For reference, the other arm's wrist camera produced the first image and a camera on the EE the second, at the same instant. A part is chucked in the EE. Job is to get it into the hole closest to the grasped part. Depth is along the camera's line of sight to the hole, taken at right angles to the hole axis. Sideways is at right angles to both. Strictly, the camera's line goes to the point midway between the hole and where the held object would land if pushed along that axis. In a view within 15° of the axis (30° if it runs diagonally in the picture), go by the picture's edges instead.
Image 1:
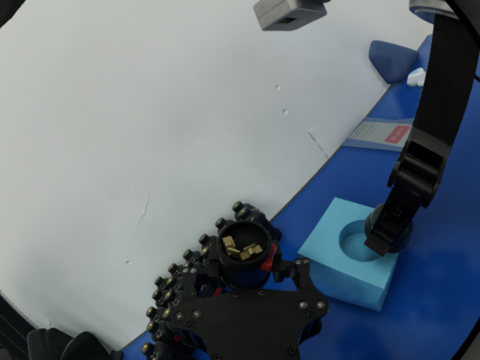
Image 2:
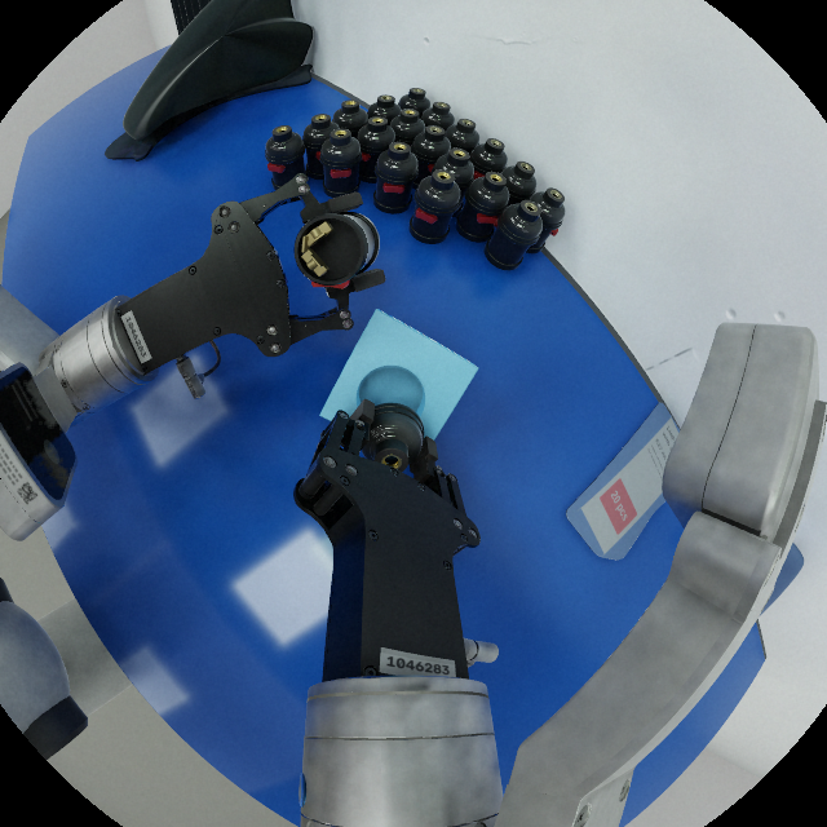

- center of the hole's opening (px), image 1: [363, 239]
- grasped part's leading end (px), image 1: [386, 233]
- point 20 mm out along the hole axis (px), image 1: [366, 223]
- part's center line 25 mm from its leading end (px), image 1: [399, 210]
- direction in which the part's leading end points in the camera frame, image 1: [0.02, 0.79, 0.61]
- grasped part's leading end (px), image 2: [390, 430]
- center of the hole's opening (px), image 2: [390, 399]
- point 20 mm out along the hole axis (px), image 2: [390, 408]
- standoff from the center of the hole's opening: 0.5 cm
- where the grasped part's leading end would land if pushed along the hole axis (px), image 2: [390, 427]
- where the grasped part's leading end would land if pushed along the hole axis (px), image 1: [385, 237]
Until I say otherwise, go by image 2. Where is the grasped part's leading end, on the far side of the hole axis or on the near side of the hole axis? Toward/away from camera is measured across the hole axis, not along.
far side
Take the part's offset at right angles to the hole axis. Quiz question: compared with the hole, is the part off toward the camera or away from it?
Away from it
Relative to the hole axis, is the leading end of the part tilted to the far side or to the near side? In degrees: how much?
near side, 15°
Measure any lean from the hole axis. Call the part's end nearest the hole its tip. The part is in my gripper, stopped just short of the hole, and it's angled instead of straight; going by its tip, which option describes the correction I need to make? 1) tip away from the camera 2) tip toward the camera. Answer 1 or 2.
1
